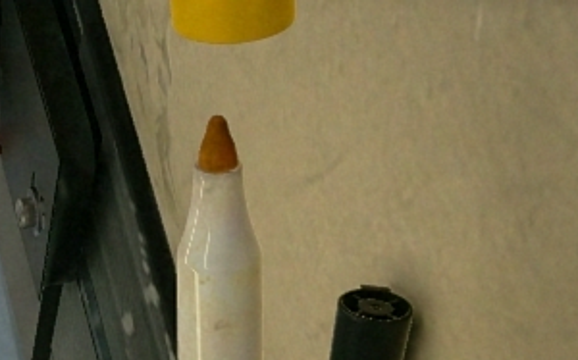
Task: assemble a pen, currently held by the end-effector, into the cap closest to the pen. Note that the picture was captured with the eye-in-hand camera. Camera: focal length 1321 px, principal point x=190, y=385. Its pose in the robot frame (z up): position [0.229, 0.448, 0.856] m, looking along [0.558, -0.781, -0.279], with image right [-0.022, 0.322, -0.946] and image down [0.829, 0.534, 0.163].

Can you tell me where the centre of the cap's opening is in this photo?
x=234, y=21
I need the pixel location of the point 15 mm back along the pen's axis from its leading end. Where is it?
x=219, y=269
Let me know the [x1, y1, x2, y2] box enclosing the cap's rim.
[181, 1, 287, 41]
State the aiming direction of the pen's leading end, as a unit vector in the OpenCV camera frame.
[-0.02, -0.84, -0.54]
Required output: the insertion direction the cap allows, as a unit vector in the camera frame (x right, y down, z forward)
[-0.08, -0.81, -0.59]
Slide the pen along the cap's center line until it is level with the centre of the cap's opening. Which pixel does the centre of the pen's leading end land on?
x=212, y=49
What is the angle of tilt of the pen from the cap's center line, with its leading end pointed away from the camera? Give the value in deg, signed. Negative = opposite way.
3
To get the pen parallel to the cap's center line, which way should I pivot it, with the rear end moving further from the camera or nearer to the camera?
further
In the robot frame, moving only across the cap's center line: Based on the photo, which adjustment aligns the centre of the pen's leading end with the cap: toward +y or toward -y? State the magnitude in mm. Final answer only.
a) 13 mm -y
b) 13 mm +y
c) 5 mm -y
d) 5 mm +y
c
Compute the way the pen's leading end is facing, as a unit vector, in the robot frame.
[-1.00, -0.03, 0.04]
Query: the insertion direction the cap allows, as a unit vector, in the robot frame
[-0.99, 0.00, 0.11]
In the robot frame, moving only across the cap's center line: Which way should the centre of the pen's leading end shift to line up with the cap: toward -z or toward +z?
-z
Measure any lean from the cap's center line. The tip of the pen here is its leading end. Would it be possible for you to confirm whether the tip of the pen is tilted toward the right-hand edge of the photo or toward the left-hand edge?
It is tilted toward the right-hand edge.
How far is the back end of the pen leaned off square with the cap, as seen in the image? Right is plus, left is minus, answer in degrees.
-3°
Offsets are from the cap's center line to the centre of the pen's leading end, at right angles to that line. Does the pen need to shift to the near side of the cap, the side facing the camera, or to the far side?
far
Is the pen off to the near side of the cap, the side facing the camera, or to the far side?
near
